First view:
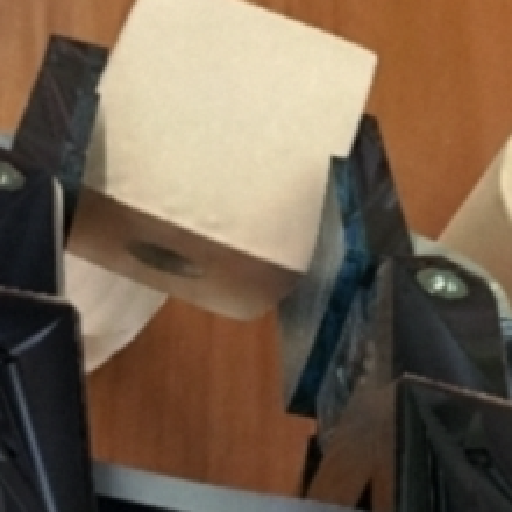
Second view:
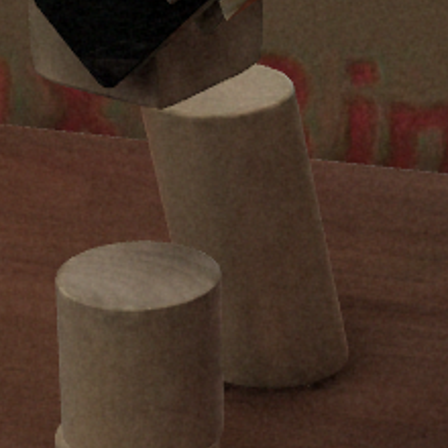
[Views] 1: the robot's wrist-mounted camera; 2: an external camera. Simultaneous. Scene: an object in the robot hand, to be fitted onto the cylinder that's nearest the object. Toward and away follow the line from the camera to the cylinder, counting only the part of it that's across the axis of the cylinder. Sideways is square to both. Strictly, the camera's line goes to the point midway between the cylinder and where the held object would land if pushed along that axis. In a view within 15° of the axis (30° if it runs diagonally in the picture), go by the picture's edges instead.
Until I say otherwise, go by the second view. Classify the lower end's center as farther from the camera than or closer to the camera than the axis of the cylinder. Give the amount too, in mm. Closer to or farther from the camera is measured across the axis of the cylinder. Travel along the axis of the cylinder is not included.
Farther, 9 mm
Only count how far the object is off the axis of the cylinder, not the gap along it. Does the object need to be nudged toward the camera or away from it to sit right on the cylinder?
Toward it
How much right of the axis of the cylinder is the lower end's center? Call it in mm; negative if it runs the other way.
3
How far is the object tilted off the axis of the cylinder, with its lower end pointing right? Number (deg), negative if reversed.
0.0
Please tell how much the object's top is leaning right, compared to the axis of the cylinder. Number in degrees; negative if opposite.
0.0
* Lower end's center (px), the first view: (183, 189)
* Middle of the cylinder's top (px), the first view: (91, 247)
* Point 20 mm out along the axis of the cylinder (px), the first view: (103, 215)
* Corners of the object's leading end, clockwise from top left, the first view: (122, 56), (315, 136), (248, 327), (40, 243)
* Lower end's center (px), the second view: (146, 71)
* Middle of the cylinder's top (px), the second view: (138, 274)
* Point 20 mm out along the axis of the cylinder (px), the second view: (134, 167)
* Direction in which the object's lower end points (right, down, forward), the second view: [0.03, 0.92, 0.38]
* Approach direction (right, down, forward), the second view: [0.03, 0.92, 0.39]
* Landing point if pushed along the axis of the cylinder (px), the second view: (153, 252)
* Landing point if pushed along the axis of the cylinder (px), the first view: (148, 248)
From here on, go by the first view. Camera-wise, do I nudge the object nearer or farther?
nearer
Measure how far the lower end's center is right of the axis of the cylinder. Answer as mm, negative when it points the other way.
8
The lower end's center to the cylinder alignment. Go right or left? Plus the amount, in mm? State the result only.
Left, 8 mm
